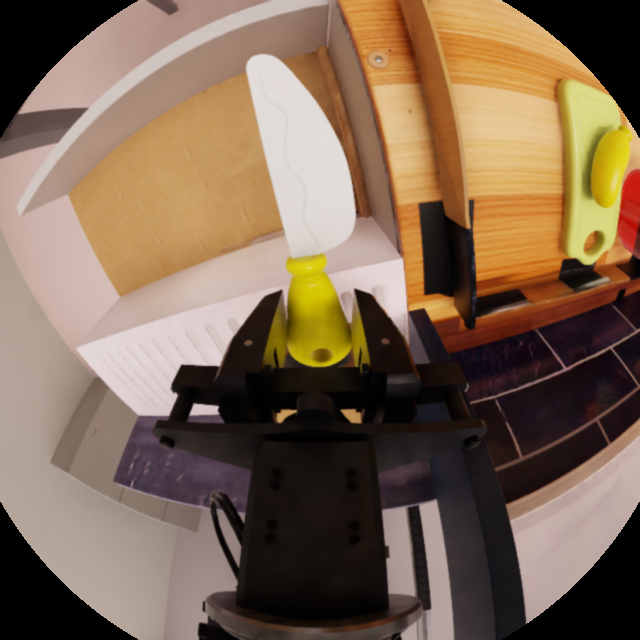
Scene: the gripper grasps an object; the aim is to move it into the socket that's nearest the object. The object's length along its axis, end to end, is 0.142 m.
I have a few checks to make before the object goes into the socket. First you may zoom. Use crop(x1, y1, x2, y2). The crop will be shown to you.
crop(190, 90, 570, 470)
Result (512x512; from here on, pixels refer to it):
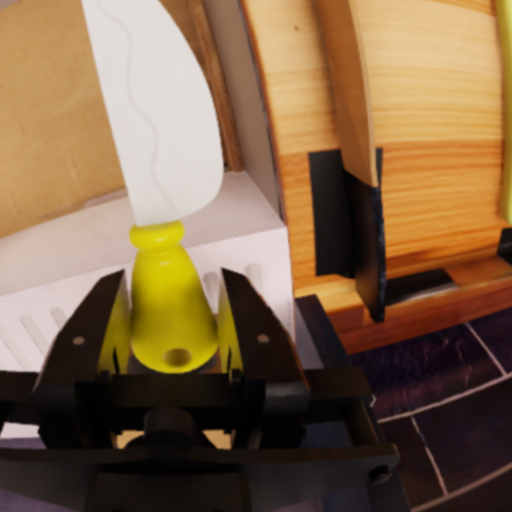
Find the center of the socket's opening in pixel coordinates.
[170, 361]
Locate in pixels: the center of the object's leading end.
[179, 367]
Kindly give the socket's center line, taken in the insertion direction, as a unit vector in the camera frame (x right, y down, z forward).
[0.05, 0.79, 0.61]
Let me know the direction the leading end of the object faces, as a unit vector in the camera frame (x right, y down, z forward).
[0.11, 0.81, 0.58]
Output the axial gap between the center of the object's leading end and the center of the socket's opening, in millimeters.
2.6 mm
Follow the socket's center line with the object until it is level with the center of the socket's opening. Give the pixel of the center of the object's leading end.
[179, 372]
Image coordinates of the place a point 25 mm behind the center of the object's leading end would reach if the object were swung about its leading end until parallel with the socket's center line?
[176, 318]
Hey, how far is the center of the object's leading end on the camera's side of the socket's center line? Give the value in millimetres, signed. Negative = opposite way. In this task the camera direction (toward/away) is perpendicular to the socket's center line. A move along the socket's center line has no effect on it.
6.1
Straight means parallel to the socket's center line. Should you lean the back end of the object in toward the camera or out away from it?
toward
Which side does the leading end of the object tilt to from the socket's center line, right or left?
right
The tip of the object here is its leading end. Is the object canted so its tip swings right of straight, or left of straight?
Right
